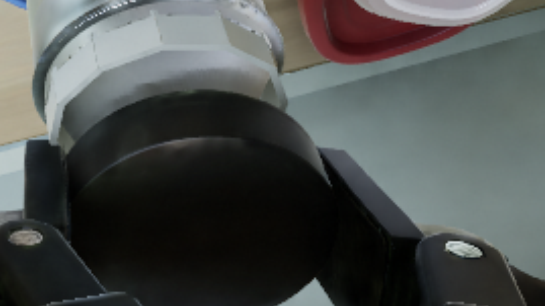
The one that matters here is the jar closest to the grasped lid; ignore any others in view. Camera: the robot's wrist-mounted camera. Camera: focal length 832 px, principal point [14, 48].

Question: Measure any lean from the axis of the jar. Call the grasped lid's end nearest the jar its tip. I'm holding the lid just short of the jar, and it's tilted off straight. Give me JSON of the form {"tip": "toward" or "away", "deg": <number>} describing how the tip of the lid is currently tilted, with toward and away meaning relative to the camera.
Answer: {"tip": "away", "deg": 14}

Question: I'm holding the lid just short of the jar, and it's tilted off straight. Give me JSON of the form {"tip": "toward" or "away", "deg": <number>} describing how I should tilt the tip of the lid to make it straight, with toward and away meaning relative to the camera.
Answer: {"tip": "toward", "deg": 14}

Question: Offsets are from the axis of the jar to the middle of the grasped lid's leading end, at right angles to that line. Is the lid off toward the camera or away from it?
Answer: away
